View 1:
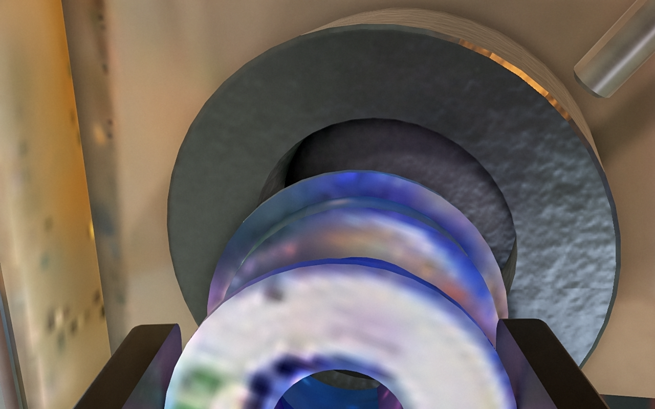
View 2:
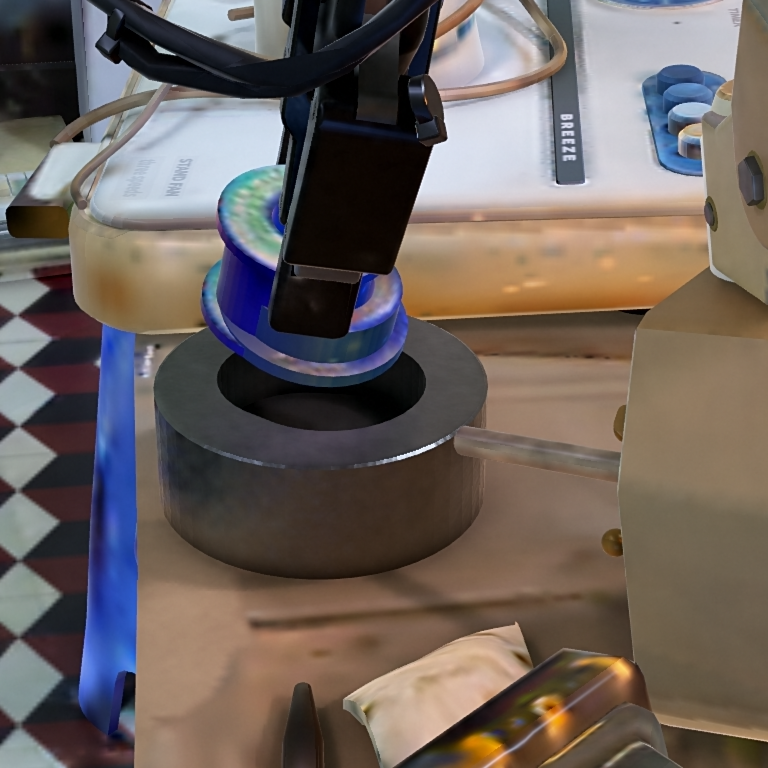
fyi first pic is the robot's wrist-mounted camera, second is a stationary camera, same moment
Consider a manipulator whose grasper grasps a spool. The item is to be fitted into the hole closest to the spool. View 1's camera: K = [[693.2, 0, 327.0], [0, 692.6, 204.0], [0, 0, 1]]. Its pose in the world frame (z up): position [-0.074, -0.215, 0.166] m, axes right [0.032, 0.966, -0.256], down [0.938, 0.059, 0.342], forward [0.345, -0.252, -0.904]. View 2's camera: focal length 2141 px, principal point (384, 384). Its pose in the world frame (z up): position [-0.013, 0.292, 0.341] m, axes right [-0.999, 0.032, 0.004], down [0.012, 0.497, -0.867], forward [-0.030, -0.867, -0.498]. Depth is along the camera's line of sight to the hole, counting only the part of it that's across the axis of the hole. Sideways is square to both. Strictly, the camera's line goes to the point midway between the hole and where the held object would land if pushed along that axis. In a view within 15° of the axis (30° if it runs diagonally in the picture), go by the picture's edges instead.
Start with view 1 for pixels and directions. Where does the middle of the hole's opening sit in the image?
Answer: (374, 258)

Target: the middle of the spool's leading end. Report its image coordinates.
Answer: (351, 326)

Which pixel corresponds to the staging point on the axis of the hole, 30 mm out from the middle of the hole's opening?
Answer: (340, 331)

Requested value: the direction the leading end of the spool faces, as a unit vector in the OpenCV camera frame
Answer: [0.04, -0.14, 0.99]

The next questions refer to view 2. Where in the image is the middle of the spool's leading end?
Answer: (302, 319)

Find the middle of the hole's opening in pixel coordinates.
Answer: (320, 379)

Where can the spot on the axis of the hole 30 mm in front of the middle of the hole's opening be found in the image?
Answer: (319, 286)

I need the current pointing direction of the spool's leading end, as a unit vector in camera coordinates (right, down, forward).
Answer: [-0.22, 0.72, 0.65]

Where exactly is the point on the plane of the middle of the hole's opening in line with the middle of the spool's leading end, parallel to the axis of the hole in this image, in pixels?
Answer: (303, 378)

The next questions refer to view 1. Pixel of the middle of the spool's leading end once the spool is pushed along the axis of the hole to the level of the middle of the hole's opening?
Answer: (371, 280)

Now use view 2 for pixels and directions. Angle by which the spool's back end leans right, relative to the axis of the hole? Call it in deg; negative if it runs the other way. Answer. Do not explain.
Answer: 12

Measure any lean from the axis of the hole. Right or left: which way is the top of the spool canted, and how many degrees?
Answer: Right, 12 degrees

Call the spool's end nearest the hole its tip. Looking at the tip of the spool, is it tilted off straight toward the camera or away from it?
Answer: Away

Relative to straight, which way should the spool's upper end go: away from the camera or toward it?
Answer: Its upper end should go away from the camera.

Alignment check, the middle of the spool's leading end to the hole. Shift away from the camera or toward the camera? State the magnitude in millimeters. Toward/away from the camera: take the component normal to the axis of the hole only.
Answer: Toward, 0.7 mm

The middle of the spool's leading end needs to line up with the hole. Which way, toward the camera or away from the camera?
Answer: Toward
